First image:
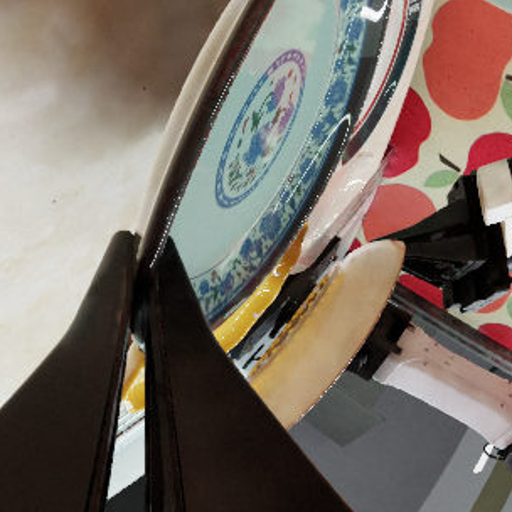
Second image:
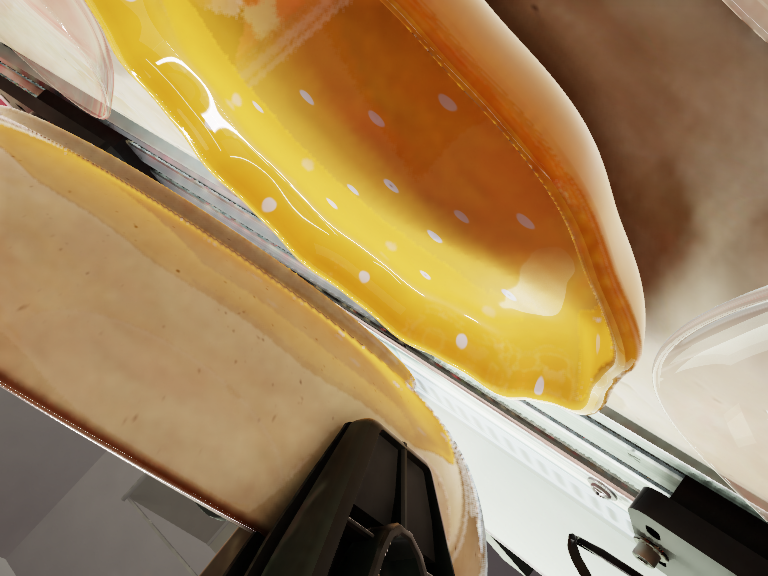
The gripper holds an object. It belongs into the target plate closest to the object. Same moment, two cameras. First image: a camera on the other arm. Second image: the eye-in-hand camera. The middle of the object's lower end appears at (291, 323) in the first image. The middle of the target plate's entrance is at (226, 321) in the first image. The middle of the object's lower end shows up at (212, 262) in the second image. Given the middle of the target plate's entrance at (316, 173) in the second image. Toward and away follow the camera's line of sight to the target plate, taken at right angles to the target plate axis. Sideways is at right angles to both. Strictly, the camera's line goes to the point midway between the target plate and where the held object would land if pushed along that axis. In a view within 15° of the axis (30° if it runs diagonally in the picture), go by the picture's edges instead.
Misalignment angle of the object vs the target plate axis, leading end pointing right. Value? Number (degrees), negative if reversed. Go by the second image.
-9.5
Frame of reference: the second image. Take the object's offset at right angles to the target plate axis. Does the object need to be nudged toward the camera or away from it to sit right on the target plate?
Away from it
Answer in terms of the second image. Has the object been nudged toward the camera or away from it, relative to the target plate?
Toward it
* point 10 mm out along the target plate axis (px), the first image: (236, 329)
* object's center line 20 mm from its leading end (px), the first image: (314, 338)
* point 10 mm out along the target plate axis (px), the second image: (291, 199)
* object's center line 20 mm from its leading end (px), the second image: (160, 337)
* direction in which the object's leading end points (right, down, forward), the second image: [0.52, -0.83, 0.21]
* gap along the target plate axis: 40.5 mm
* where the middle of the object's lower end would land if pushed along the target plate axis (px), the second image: (331, 138)
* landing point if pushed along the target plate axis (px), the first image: (249, 291)
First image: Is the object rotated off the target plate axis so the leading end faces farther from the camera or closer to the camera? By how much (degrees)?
9.3° closer
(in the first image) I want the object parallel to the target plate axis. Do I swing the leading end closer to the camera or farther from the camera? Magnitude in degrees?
9.3° farther
